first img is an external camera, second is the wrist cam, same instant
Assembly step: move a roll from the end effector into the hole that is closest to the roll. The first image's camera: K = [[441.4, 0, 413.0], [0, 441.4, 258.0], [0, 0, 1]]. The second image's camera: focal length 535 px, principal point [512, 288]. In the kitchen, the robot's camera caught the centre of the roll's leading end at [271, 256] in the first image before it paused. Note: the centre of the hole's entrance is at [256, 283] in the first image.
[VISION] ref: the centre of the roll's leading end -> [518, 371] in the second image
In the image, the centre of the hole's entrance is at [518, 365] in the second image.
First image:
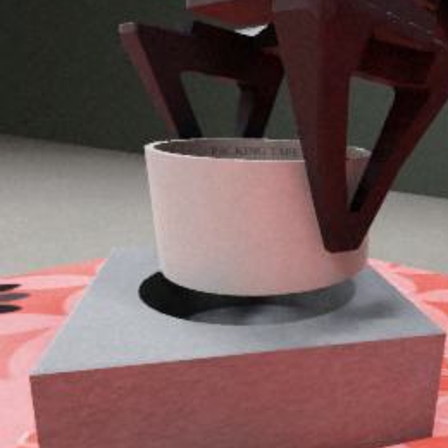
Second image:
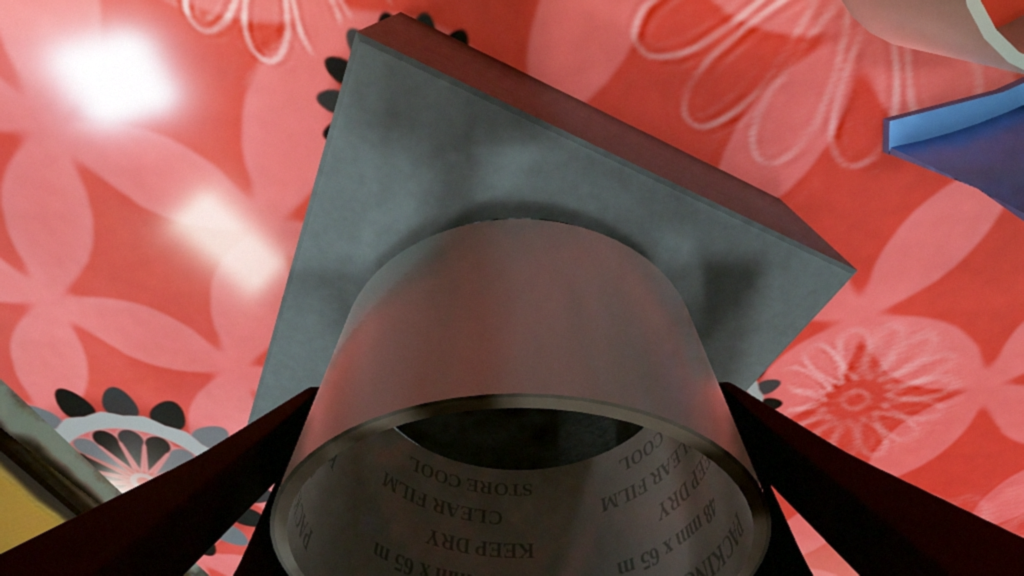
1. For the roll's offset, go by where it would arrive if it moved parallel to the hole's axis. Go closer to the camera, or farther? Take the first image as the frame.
Closer.
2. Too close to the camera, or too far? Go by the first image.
Too far.
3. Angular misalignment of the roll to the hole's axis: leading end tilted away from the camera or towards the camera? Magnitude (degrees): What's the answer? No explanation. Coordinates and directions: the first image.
away, 2.7°
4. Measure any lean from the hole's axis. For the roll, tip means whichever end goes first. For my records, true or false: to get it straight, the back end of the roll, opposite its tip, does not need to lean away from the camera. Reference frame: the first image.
False
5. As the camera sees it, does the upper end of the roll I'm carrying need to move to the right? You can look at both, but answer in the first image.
Yes
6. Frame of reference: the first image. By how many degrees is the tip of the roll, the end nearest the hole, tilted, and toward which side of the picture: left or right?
3.7° to the right
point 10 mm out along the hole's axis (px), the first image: [256, 260]
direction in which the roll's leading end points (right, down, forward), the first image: [-0.06, 0.94, 0.32]
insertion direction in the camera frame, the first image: [-0.11, 0.96, 0.26]
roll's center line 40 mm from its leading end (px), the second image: [519, 532]
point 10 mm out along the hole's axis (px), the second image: [518, 391]
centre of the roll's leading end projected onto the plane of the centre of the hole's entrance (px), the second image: [518, 343]
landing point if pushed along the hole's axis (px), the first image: [270, 280]
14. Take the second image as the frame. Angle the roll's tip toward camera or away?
away
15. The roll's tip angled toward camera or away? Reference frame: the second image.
toward
